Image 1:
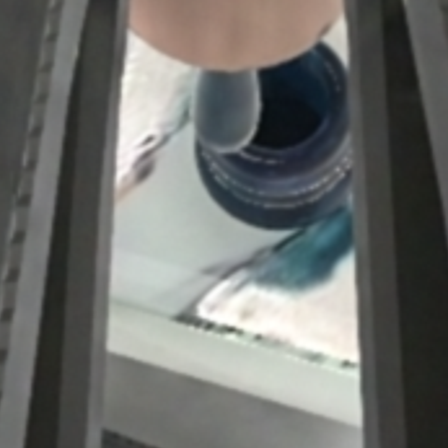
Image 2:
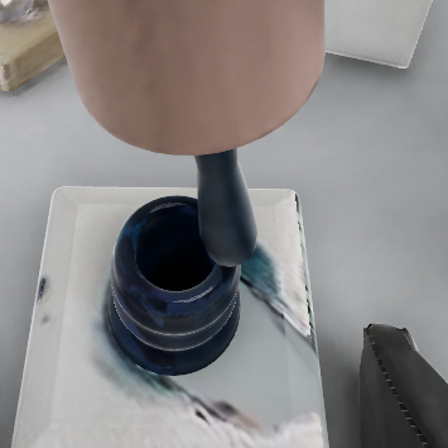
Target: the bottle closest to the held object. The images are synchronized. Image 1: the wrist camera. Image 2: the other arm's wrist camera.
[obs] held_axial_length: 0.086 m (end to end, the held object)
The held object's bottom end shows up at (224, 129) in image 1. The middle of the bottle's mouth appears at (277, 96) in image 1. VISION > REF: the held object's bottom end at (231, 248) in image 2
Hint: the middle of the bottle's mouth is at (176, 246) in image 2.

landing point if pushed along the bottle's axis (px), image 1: (227, 148)
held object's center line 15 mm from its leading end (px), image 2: (214, 145)
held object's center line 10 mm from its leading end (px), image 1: (226, 66)

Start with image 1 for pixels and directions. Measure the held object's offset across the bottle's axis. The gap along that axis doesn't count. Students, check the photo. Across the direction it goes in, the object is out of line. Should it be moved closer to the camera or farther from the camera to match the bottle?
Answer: Farther
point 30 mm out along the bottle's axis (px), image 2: (183, 21)

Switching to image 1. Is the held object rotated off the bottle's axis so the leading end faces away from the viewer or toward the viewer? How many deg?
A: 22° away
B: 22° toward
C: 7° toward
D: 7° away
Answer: C

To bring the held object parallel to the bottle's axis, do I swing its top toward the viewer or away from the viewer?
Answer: toward
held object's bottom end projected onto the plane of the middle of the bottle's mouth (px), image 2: (228, 272)

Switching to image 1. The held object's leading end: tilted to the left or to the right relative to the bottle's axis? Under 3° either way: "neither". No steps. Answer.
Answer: left

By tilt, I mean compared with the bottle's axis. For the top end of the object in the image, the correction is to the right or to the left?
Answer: left

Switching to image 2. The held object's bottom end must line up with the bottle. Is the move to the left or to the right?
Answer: left

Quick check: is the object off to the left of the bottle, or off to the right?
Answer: It's off to the right.
